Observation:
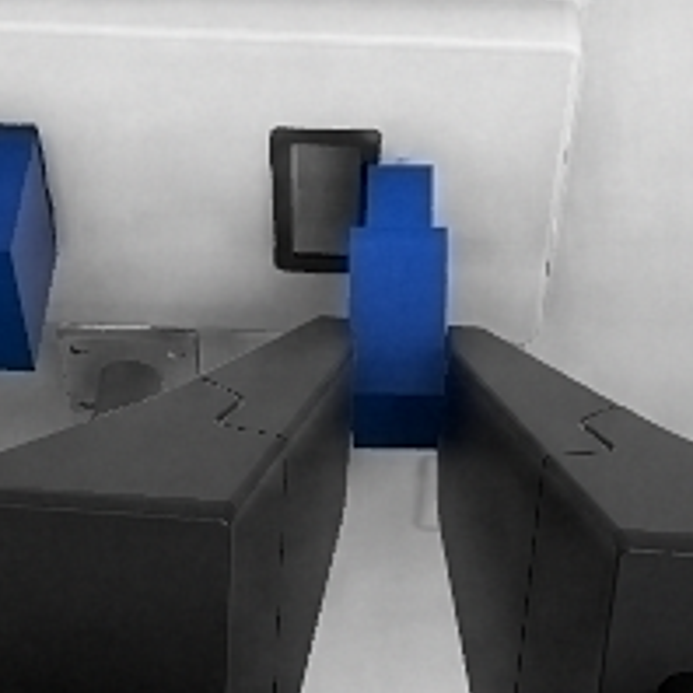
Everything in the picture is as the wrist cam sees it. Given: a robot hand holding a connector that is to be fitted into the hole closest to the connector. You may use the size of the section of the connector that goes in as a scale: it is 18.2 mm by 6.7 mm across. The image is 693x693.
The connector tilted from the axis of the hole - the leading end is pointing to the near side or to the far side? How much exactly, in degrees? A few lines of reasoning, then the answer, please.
Leading end at (402, 222)
20 mm back along its center line: (398, 374)
If it were straight, that would be at (398, 376)
The difference has a component of 2.3 px to the near side
At about 5.71 px/mm, that's 2.3 / 5.71 = 0.4 mm
Its rear end leans asin(0.4 / 20) = 1° that way, so its leading end points to the far side
Final answer: 1 degree to the far side
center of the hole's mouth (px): (325, 204)
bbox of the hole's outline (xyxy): [289, 143, 361, 261]
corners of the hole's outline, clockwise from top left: (289, 143), (361, 146), (358, 261), (291, 258)
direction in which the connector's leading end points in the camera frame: [0.05, -0.73, 0.68]
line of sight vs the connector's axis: 49 degrees
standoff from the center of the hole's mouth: 2.3 mm
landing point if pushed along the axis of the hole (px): (402, 205)
